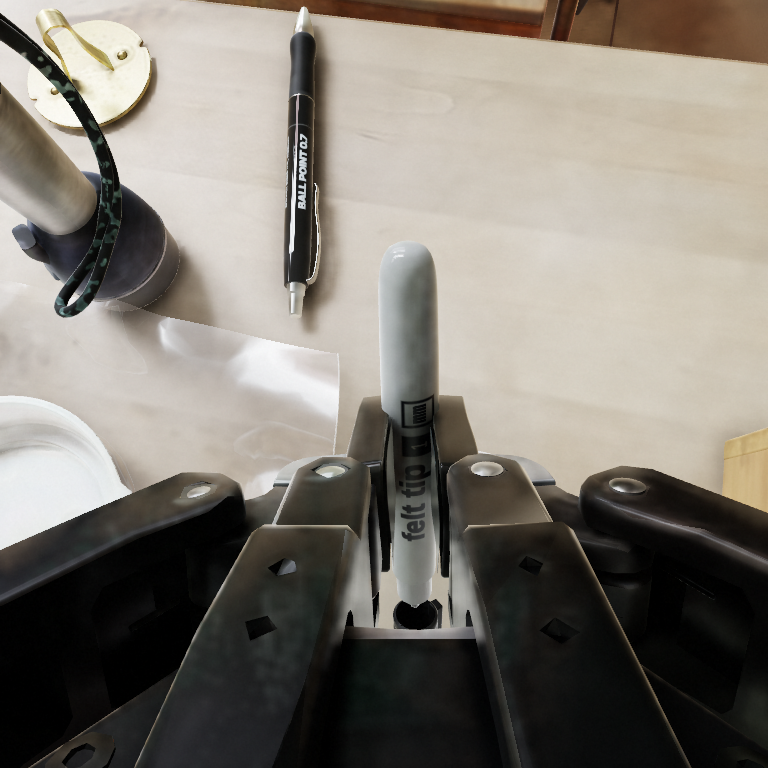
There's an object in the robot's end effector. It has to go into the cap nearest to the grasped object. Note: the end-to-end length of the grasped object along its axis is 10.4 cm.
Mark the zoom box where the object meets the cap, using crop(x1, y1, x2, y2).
crop(330, 510, 500, 680)
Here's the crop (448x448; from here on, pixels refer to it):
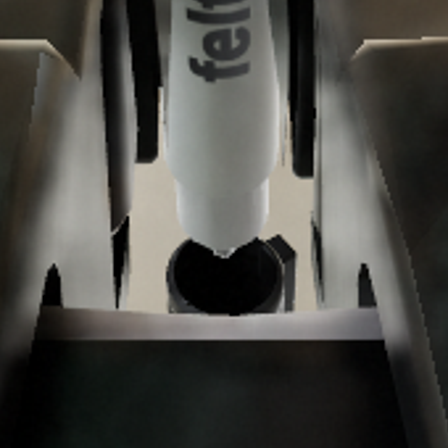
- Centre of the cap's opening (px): (225, 272)
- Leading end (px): (223, 250)
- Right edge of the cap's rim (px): (277, 272)
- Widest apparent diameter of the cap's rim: 104 px
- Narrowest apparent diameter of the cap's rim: 86 px
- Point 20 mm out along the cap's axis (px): (224, 133)
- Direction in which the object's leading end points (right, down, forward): [0.04, 0.80, 0.59]
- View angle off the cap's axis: 39°
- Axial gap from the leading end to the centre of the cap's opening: 3 mm
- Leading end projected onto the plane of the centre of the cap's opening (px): (223, 272)
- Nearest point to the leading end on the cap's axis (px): (225, 250)
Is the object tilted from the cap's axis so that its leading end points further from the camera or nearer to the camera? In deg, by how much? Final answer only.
7° further
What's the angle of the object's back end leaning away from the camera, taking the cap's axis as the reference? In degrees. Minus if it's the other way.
-7
